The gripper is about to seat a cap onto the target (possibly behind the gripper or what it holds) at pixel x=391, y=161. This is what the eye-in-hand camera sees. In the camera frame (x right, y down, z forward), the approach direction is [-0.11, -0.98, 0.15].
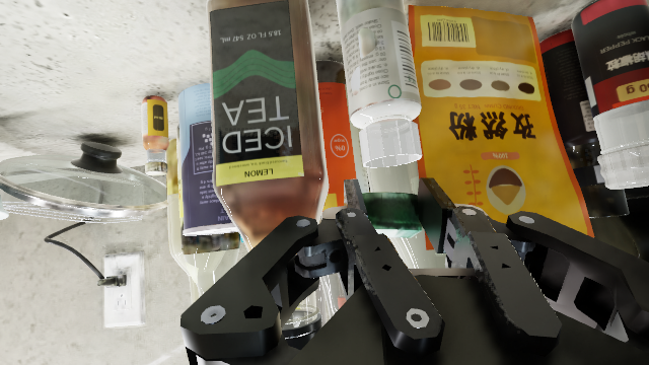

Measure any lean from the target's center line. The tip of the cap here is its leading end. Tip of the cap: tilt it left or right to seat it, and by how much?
Left by 7°
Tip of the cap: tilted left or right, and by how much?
Right by 7°
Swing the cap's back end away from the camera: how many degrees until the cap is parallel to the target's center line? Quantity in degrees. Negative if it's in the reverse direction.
+1
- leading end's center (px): [383, 196]
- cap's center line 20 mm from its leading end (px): [384, 232]
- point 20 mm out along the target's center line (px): [396, 196]
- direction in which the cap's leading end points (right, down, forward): [0.01, -0.99, 0.15]
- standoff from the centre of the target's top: 19.2 mm
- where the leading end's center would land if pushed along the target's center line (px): [379, 162]
